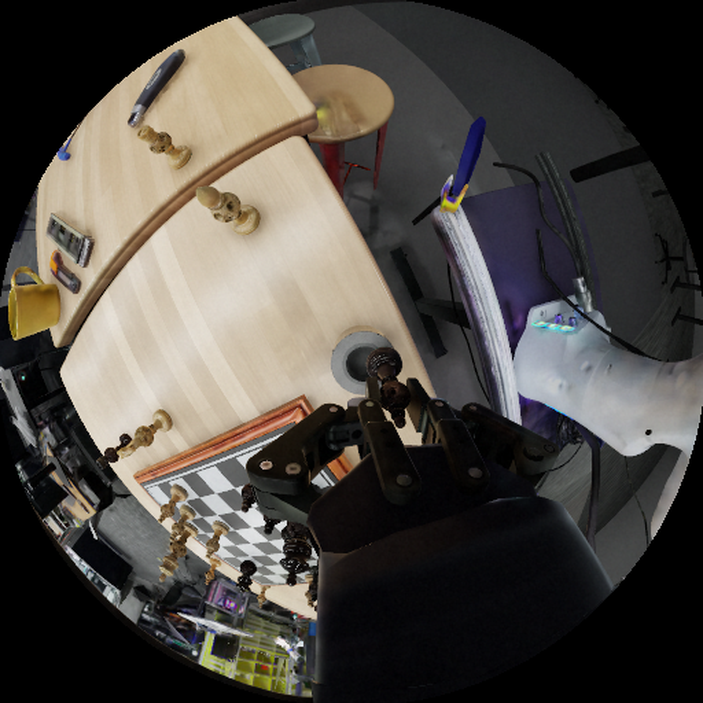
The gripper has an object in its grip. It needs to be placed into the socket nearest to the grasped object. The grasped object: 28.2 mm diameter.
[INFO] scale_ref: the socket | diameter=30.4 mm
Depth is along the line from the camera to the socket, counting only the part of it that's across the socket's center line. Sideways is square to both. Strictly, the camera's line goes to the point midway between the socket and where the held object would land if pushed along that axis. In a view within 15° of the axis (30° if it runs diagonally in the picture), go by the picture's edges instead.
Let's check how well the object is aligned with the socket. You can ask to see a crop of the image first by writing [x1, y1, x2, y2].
[310, 300, 450, 440]
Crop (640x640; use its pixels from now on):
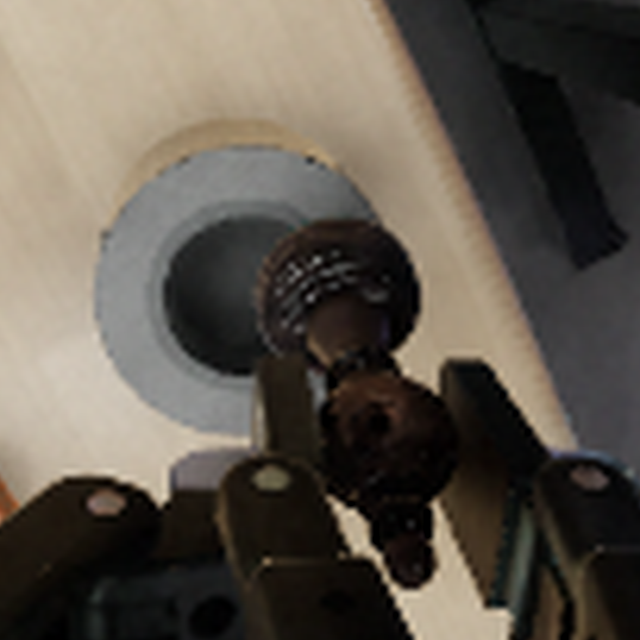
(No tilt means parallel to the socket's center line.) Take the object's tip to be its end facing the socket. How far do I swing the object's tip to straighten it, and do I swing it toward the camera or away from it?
16°, away from the camera
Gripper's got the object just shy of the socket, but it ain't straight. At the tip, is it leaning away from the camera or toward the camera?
Toward
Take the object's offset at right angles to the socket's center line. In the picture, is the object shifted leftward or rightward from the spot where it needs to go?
It's shifted rightward.
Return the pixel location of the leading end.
x=334, y=283
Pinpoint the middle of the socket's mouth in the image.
x=247, y=297
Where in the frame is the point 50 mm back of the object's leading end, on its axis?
x=389, y=479
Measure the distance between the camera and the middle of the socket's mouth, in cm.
20.1 cm
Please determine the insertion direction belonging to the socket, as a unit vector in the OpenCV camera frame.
[-0.02, -0.25, 0.97]
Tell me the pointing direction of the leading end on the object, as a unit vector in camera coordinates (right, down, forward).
[-0.05, -0.51, 0.86]
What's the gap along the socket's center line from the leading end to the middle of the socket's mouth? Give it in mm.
Can't tell exactly at this size: about 0 to 20 mm. A closer look would settle it.
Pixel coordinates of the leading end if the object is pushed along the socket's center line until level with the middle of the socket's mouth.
x=329, y=273
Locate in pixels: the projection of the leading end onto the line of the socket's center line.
x=250, y=308
